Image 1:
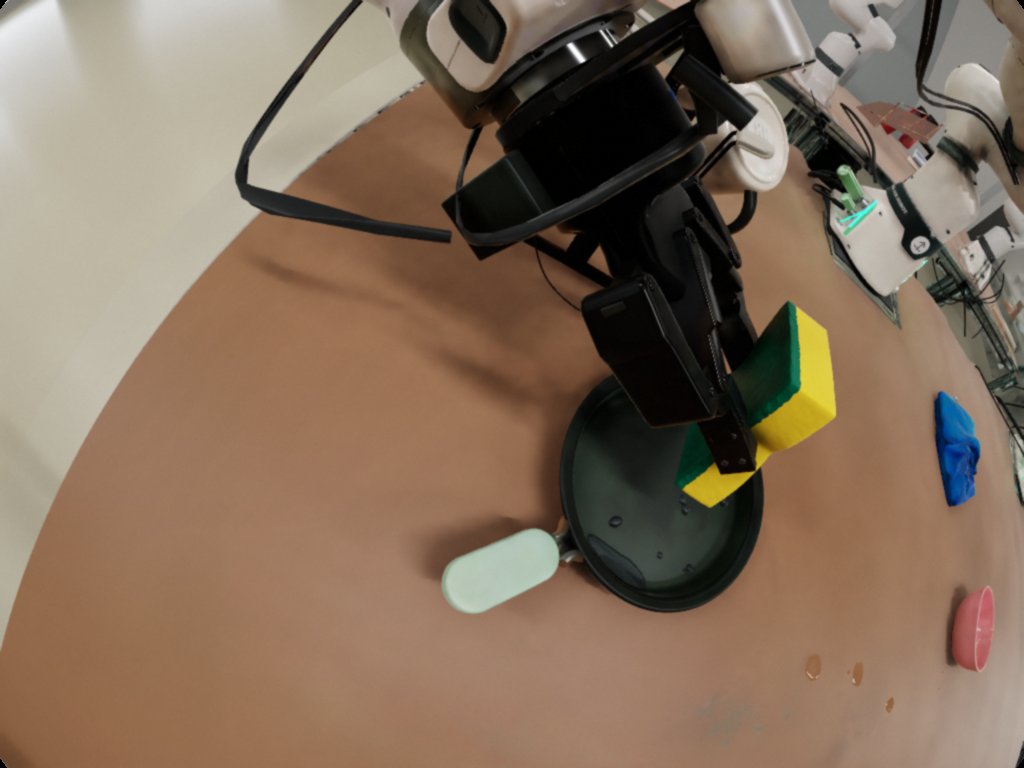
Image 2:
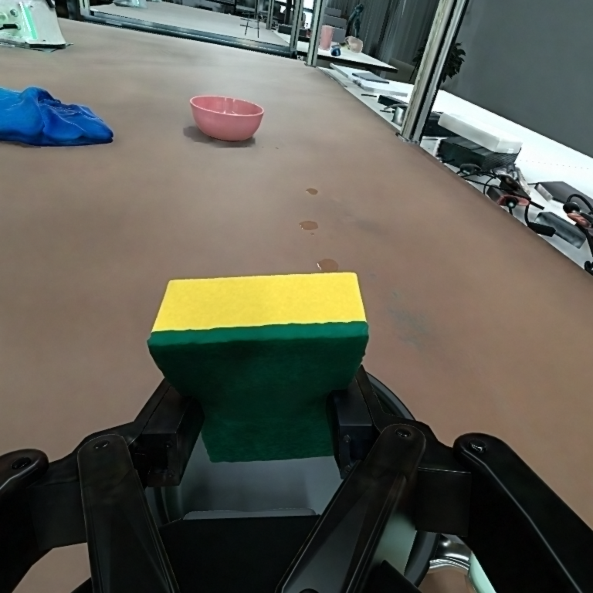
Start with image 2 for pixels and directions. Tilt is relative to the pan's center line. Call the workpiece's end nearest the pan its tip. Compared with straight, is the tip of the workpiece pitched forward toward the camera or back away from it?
The tip is pitched back away from the camera.
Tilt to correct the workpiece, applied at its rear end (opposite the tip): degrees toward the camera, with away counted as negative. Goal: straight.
-11.6°
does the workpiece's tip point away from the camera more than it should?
yes
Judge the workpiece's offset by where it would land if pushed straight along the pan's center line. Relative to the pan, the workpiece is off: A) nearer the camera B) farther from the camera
A
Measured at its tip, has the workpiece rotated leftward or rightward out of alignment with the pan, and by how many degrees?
Rightward, 8.3°
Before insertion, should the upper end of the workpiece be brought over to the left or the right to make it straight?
right
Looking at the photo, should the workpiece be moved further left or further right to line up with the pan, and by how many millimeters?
Further right, 17.4 mm
